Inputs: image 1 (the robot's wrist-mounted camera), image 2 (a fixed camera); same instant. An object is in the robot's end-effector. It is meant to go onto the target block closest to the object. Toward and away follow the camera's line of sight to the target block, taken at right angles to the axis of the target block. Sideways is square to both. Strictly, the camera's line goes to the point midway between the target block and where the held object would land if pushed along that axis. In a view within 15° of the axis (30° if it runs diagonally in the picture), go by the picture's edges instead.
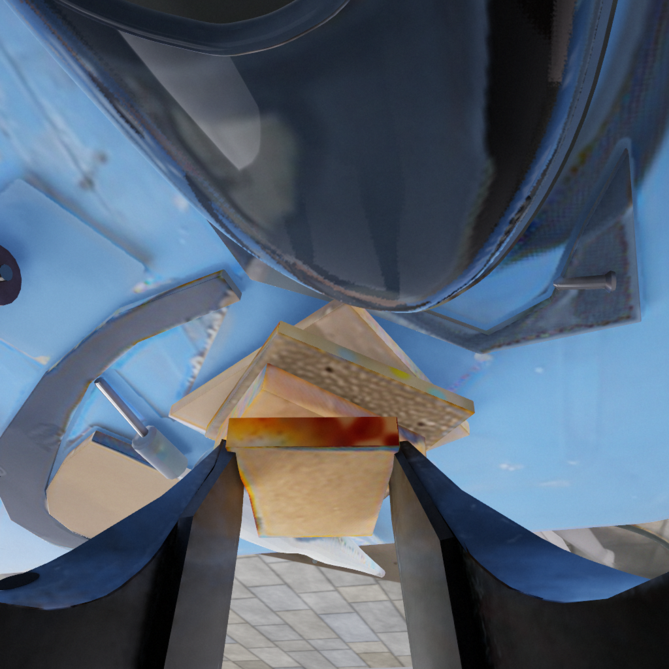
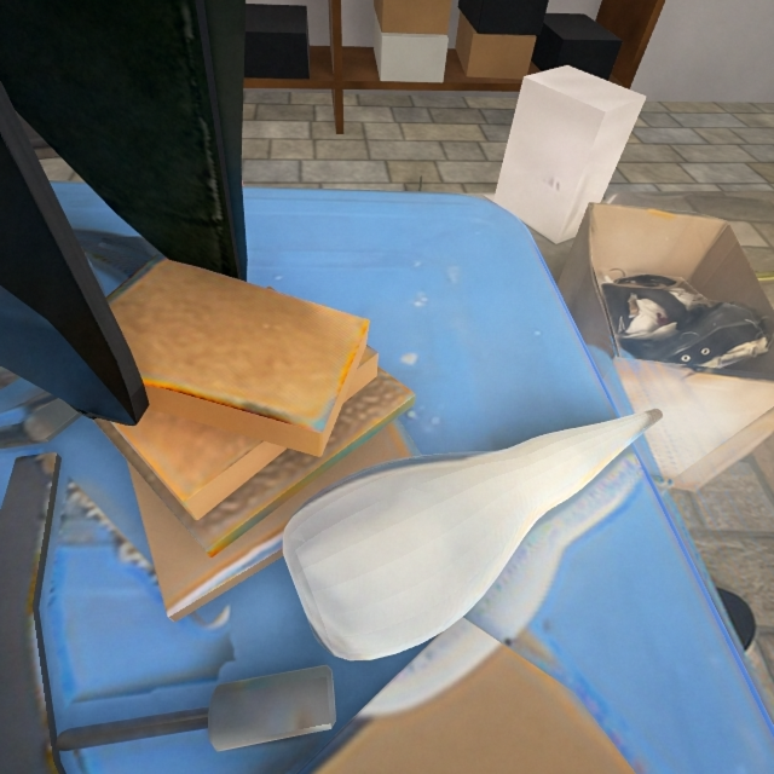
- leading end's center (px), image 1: [314, 471]
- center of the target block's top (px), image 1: [322, 457]
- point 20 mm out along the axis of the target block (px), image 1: [316, 524]
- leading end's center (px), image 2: [227, 361]
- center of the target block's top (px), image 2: [245, 374]
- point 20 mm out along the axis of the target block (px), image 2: [226, 308]
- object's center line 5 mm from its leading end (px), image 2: [225, 344]
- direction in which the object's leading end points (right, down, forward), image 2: [-0.14, 0.67, 0.73]
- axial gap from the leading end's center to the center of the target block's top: 6 mm
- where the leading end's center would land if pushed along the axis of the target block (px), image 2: [233, 378]
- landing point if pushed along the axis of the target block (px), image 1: [316, 453]
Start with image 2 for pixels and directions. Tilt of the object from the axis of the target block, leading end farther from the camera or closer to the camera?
closer
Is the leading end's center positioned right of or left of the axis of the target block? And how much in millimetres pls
left, 3 mm
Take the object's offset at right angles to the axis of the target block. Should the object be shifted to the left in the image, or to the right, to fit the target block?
It should be shifted to the right.
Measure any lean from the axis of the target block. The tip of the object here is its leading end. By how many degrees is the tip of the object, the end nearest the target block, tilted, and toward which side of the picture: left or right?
6.4° to the left
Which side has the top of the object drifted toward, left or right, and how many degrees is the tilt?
Right, 6.4°
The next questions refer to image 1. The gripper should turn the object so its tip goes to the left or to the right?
So the tip goes to the right.
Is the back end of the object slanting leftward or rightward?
It slants rightward.
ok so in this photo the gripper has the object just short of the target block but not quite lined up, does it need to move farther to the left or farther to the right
farther to the right
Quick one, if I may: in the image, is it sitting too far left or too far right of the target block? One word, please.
left
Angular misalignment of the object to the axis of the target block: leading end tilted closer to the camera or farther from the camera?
closer
